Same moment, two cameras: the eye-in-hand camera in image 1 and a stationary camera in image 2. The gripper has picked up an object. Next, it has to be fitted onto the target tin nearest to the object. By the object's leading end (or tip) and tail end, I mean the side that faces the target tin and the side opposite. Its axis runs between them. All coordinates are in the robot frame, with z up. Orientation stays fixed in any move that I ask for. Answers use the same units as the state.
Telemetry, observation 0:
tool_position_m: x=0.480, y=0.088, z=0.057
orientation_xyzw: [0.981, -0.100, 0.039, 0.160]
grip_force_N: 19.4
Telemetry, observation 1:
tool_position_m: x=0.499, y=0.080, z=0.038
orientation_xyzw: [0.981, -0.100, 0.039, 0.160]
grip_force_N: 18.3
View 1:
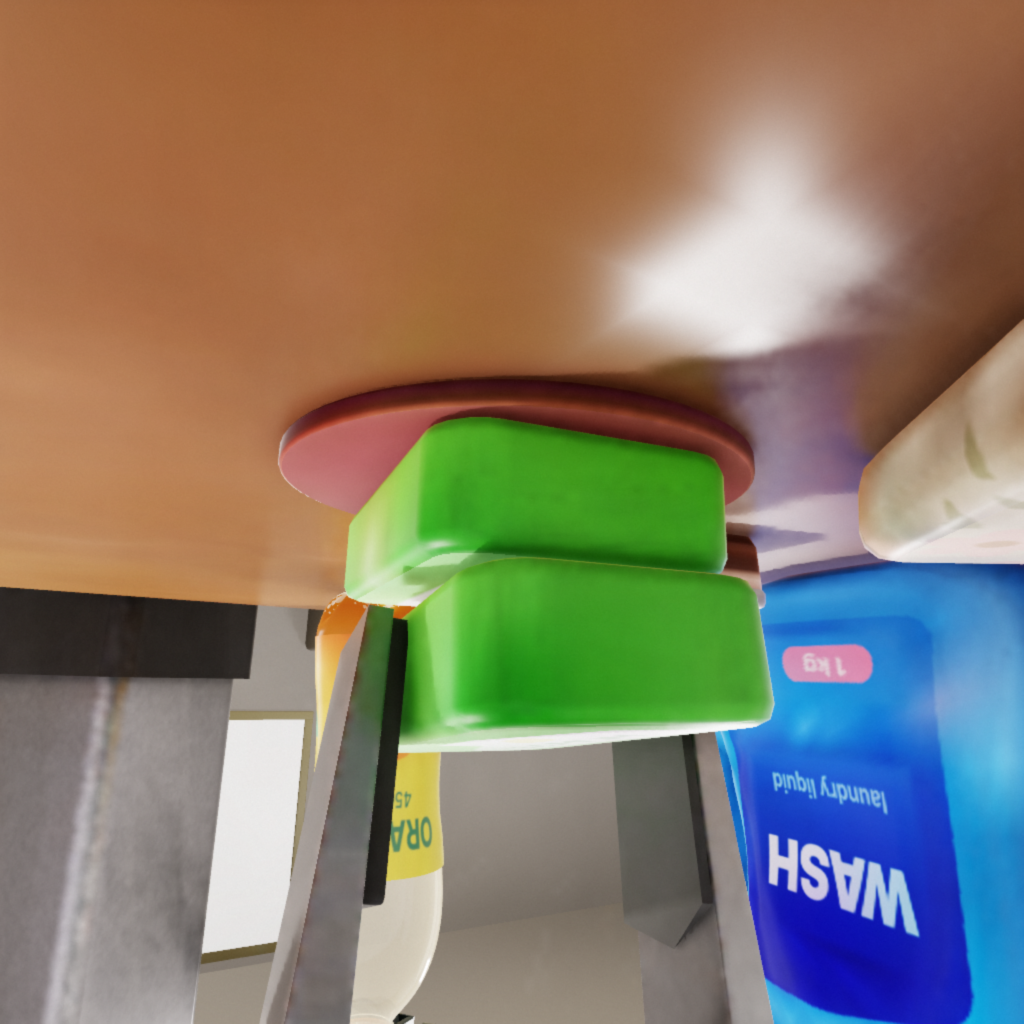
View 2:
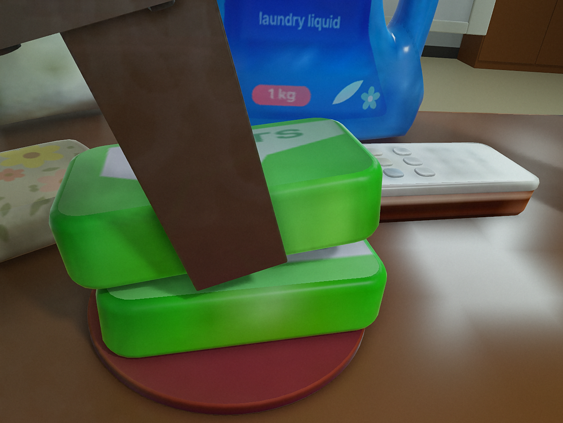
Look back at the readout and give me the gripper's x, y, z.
x=0.499, y=0.080, z=0.038

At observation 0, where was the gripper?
x=0.480, y=0.088, z=0.057

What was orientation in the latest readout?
[0.981, -0.100, 0.039, 0.160]

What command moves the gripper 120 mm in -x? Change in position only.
x=-0.120, y=0.000, z=0.000
